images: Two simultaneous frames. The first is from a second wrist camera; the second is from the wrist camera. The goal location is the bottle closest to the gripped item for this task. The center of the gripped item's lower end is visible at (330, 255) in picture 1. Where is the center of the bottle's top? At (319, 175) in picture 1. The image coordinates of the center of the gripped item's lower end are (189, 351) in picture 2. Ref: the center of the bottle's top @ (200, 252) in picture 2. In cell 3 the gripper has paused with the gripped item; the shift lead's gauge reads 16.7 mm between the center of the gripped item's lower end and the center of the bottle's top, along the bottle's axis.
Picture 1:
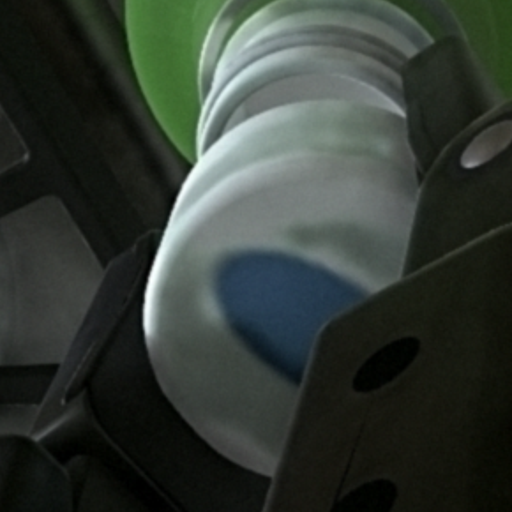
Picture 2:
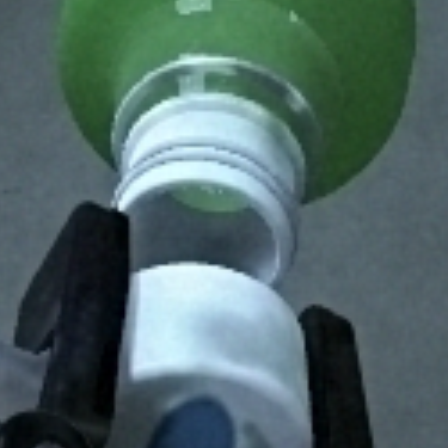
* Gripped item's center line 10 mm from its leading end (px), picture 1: (327, 300)
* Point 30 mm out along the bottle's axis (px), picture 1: (291, 321)
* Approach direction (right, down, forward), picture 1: [0.03, -0.47, 0.88]
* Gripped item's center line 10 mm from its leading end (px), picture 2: (188, 411)
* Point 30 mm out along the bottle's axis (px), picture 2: (174, 418)
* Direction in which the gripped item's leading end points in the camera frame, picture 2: [0.02, -0.47, 0.88]
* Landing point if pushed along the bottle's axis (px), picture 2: (202, 265)
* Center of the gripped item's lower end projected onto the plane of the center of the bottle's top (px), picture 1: (341, 182)
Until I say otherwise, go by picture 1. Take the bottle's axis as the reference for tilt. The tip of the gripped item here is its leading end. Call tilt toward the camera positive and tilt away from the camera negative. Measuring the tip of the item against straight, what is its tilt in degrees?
-5.7°
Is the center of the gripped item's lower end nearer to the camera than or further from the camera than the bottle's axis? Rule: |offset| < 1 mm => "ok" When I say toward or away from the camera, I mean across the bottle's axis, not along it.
ok
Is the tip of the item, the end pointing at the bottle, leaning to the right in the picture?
No
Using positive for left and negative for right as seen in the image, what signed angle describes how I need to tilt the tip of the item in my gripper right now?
-1.6°
